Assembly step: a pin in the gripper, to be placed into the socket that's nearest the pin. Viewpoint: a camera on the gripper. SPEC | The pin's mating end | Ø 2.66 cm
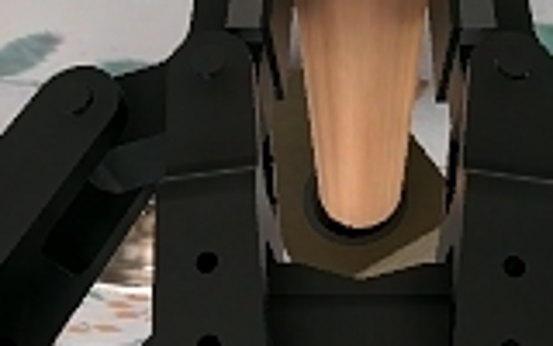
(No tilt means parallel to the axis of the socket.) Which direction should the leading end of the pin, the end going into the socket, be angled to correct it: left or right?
right
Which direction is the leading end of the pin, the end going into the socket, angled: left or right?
left
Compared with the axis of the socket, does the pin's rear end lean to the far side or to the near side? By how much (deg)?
Near side, 2°
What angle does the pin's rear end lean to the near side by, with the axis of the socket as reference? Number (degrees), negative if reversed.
+2
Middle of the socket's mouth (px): (354, 196)
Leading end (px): (360, 190)
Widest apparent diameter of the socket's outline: 88 px
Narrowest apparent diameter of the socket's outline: 79 px
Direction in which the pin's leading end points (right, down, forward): [0.02, 0.54, 0.84]
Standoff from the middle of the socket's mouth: 4.0 mm
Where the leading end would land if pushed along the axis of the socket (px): (360, 195)
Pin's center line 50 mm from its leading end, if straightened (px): (352, 100)
